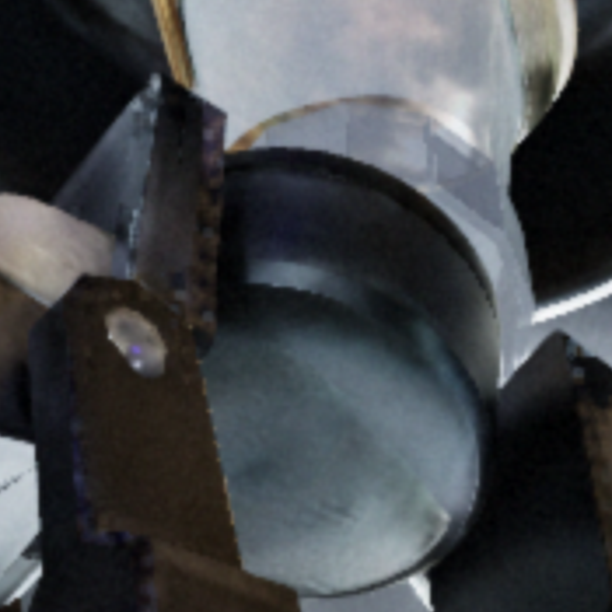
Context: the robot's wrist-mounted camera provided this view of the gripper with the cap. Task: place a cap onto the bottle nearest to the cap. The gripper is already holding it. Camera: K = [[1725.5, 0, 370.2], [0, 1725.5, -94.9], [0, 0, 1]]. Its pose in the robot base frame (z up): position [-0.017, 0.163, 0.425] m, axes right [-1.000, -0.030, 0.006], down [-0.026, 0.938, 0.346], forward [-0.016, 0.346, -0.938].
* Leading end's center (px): (306, 311)
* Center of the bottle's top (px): (363, 322)
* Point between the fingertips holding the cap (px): (329, 291)
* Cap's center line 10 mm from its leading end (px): (293, 381)
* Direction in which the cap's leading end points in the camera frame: [0.08, -0.44, 0.89]
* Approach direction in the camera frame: [-0.01, -0.35, 0.94]
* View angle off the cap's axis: 40°
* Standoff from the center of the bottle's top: 5 mm
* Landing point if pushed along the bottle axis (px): (307, 282)
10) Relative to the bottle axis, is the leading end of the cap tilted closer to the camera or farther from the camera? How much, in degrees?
6° closer
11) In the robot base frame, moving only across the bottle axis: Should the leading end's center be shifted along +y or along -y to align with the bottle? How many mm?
5 mm +y
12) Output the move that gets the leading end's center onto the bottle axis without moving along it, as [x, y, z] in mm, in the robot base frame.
[-5.7, 4.5, 0.0]
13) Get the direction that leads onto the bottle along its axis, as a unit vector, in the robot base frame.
[0.00, 0.00, -1.00]
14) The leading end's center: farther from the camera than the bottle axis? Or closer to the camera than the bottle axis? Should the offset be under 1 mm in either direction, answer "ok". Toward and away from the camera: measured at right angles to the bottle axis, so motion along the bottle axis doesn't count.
Closer
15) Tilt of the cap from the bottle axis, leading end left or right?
Right
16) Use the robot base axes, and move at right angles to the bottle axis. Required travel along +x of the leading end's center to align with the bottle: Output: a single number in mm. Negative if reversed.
-6
